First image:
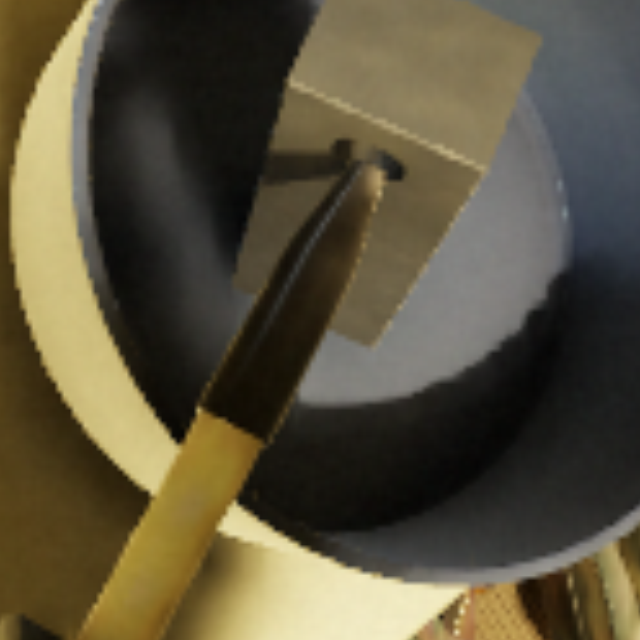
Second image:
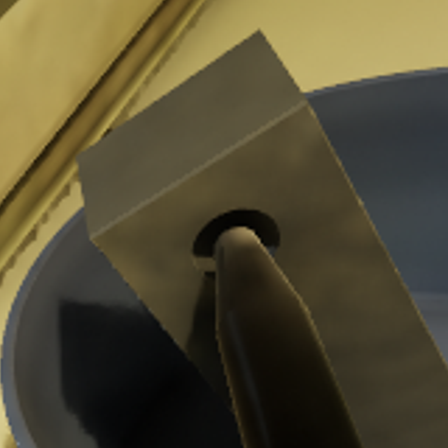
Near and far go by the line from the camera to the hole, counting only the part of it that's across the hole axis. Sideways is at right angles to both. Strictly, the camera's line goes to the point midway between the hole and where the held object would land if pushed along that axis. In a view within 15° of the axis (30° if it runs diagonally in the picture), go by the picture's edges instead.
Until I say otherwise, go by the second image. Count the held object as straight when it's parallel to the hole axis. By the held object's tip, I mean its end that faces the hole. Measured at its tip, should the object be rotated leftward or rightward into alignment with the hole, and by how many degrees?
Leftward, 2°
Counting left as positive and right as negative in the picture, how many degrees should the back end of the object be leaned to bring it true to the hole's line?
-2°
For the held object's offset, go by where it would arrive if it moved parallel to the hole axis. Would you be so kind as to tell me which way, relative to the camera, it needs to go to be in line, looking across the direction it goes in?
Away from the camera
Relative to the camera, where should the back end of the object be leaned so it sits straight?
Toward the camera
